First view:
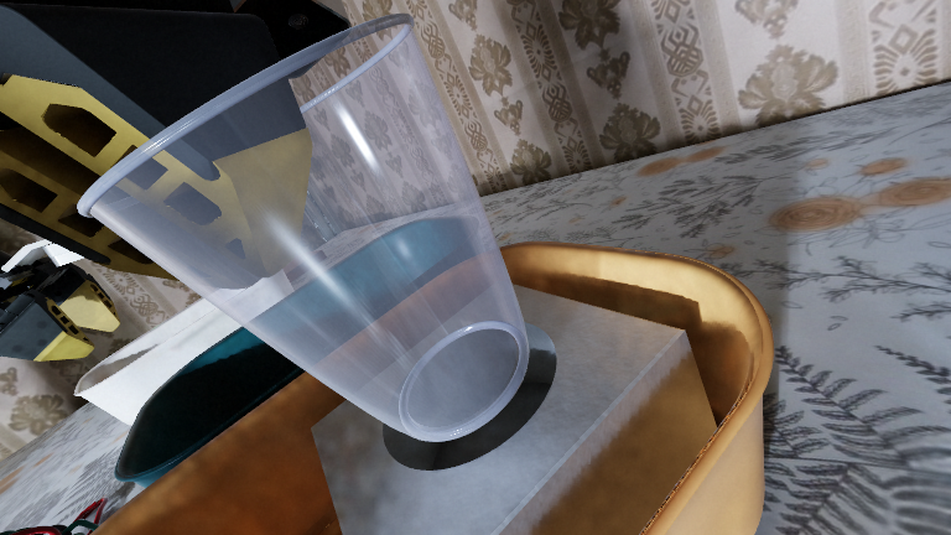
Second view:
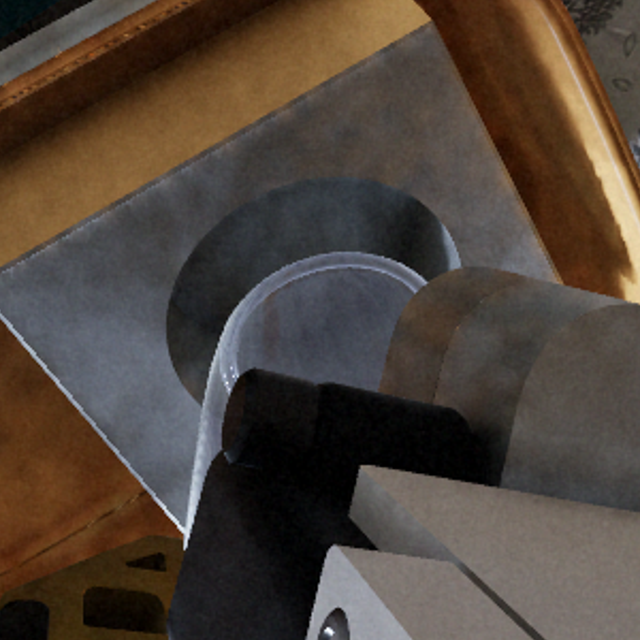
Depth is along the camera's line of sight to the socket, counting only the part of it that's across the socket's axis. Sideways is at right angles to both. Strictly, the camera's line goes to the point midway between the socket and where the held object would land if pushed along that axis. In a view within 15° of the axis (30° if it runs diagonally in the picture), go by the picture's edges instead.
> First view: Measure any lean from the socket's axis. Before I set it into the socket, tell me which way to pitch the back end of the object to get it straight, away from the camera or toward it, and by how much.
Away from the camera by 3°
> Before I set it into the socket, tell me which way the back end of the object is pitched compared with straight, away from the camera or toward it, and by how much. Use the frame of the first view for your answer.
Toward the camera by 3°
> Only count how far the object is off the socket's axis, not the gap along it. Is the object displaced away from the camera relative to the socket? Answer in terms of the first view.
No
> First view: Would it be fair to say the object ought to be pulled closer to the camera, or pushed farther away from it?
pushed
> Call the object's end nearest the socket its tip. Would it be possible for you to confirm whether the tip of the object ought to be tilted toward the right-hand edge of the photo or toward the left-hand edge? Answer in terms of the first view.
It ought to be tilted toward the left-hand edge.
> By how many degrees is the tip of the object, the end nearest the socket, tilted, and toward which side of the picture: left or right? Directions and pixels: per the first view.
4° to the right
